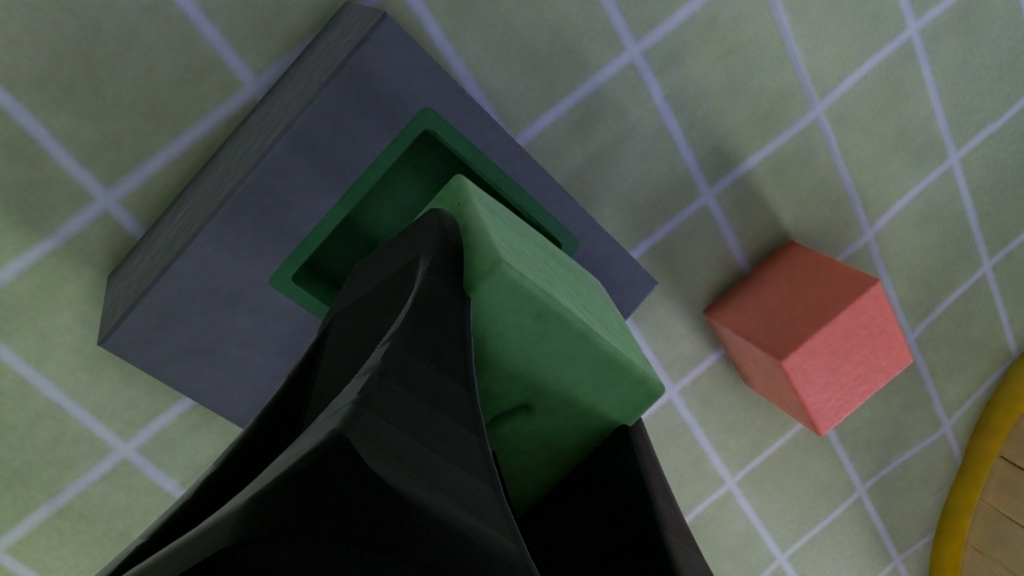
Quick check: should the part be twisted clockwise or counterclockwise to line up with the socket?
clockwise
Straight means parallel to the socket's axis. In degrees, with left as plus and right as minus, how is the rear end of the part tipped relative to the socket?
+9°
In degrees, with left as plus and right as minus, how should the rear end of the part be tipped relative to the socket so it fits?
-9°
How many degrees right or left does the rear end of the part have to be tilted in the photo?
9° right.
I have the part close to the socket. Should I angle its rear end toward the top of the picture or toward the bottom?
Top
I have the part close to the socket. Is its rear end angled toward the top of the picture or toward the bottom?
Bottom
